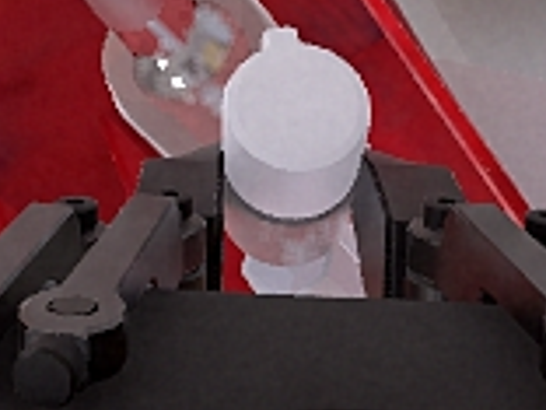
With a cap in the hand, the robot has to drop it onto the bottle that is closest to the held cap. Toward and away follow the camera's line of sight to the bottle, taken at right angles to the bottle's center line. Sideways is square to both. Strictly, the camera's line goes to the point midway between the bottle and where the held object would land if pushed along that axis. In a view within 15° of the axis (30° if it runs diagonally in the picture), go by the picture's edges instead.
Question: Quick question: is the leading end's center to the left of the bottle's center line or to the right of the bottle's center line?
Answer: right
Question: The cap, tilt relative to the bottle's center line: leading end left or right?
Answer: left
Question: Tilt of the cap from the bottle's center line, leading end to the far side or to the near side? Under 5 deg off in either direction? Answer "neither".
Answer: far side
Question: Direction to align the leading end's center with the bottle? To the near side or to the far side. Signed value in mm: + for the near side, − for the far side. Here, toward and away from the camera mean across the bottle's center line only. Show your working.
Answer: Leading end at (283, 205), bottle at (287, 255)
Gap along the axis ≈ 9.3 mm
Pushed straight on, it lands at (303, 226)
Its miss has a component of 9.6 px to the far side
Scale that way ≈ 4.25 px/mm
Offset = 9.6 / 4.25 = 2.3 mm
Answer: 2.3
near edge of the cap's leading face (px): (323, 257)
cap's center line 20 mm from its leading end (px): (289, 164)
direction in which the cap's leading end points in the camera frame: [0.04, 0.51, 0.86]
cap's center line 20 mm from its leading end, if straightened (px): (238, 156)
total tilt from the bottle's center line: 28 deg
